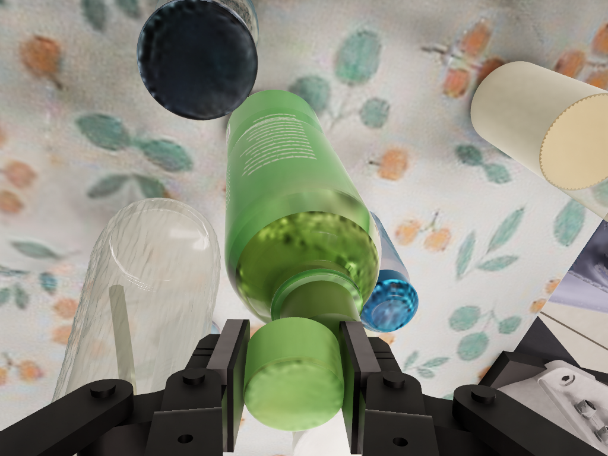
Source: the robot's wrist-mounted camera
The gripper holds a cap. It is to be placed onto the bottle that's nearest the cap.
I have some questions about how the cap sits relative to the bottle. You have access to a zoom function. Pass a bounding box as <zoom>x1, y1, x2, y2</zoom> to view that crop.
<zoom>130, 186, 400, 456</zoom>
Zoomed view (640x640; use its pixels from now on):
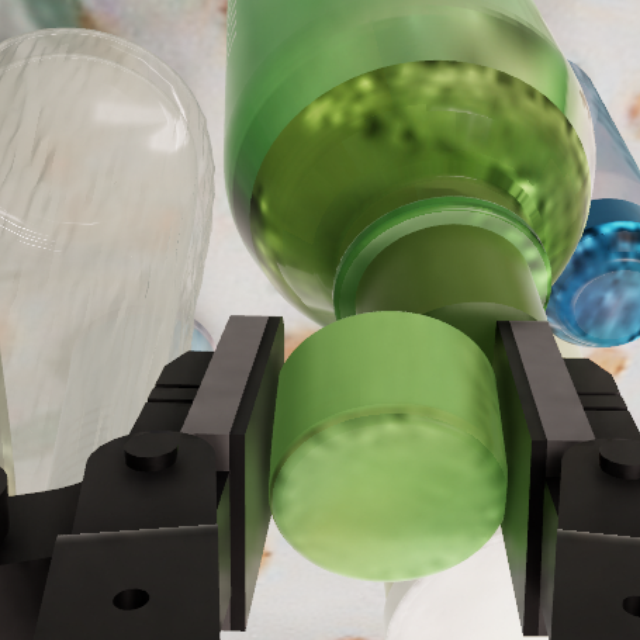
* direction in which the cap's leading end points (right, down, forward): [-0.04, -0.48, 0.88]
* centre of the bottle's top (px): [464, 379]
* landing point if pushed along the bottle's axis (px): [384, 388]

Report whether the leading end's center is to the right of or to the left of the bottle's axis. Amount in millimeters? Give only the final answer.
10.6 mm left

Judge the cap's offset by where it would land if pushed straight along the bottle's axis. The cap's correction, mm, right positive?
10.6 mm
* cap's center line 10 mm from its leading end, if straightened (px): [395, 455]
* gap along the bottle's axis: 1.8 mm
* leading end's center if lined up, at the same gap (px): [466, 388]
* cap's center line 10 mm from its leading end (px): [388, 454]
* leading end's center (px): [386, 398]

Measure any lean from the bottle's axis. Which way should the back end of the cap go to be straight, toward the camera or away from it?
Away from the camera, by 2.1°.

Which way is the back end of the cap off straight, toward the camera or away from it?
Toward the camera, by 2.1°.

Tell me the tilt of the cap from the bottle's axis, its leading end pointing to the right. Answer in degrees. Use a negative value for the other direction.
4.9

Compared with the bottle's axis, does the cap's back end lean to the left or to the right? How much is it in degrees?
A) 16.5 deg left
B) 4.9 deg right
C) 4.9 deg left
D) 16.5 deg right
C
